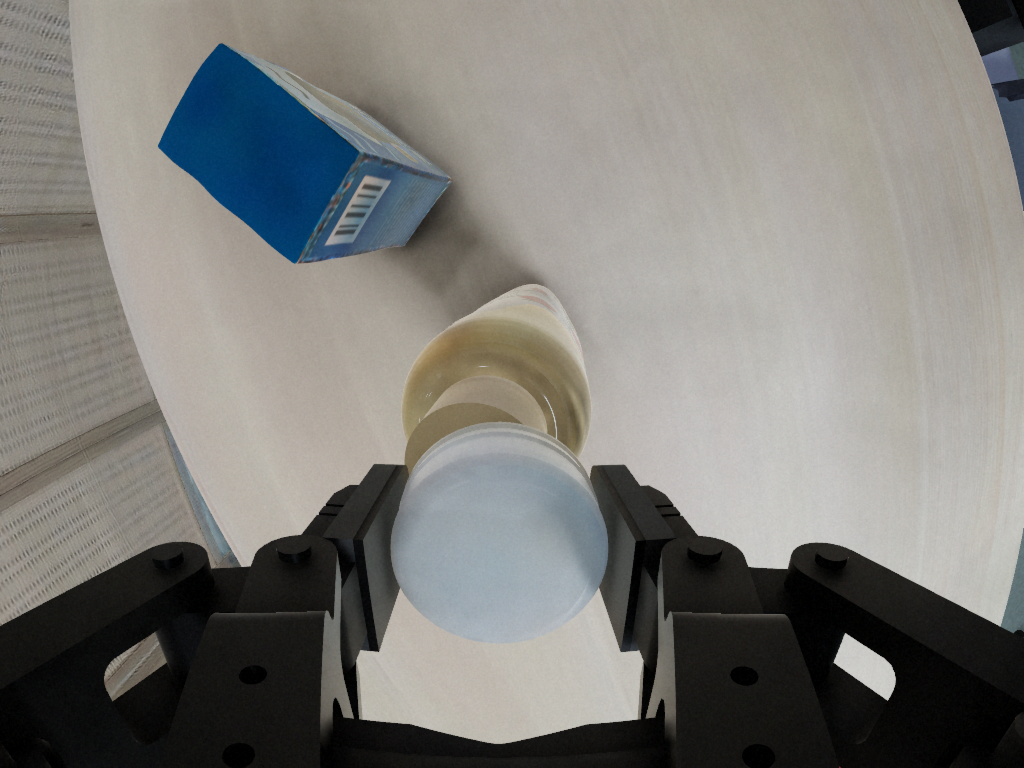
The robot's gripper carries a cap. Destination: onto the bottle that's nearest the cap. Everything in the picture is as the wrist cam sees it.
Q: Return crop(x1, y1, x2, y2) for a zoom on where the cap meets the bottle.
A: crop(330, 280, 750, 700)
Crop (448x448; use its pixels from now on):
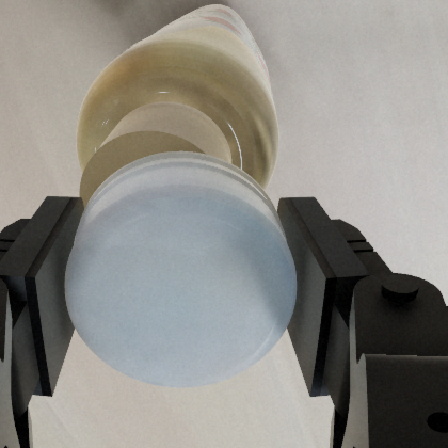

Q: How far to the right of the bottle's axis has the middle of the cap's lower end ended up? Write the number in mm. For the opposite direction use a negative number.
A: 9

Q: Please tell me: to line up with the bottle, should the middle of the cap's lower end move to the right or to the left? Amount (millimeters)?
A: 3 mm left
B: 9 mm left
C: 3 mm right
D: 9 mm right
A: B

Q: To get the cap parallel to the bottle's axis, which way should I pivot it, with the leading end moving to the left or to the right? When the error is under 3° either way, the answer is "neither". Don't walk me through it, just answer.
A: right

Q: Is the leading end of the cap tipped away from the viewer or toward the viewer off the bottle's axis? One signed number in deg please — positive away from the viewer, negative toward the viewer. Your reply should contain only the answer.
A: 6

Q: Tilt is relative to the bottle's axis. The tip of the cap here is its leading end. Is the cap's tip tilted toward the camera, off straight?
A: No.

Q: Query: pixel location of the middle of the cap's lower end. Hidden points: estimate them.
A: [180, 250]

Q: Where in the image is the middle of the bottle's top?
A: [152, 203]

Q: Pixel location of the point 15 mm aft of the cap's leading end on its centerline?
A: [180, 286]

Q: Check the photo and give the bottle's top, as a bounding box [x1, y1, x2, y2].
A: [79, 130, 228, 267]

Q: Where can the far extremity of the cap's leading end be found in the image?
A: [154, 331]

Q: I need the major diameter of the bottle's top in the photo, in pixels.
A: 151

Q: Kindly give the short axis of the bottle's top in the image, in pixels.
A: 134

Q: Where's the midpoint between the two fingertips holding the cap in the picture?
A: [181, 253]

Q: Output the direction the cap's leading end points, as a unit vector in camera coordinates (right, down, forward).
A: [-0.03, -0.19, 0.98]

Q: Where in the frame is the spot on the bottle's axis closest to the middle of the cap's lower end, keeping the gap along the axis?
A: [137, 241]

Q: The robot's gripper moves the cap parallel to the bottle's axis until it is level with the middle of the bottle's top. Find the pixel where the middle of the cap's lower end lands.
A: [189, 210]
